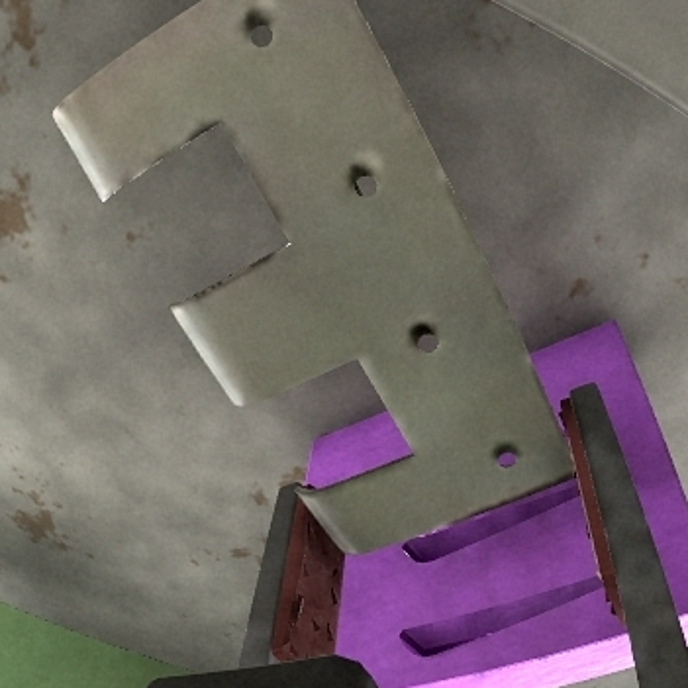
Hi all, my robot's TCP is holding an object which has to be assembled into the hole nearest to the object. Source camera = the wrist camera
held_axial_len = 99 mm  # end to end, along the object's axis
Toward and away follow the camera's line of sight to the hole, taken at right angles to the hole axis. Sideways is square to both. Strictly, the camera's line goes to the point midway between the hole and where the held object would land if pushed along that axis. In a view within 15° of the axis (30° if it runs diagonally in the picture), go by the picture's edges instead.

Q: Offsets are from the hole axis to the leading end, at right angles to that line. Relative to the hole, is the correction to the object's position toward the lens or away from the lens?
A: Toward the lens
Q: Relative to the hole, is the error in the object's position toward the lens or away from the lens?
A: Away from the lens
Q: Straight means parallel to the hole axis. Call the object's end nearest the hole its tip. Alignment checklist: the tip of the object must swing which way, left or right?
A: right
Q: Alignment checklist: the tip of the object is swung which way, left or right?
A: left
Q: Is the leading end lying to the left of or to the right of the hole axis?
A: Right
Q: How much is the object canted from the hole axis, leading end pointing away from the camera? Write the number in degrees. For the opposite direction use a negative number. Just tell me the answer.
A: -7.2
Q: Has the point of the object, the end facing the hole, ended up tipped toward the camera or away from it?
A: Toward the camera
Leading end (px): [452, 521]
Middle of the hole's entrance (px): [509, 619]
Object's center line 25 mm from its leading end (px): [393, 422]
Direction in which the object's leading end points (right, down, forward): [0.44, 0.80, 0.41]
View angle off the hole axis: 34.6 degrees
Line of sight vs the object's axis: 52.2 degrees
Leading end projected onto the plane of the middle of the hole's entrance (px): [512, 596]
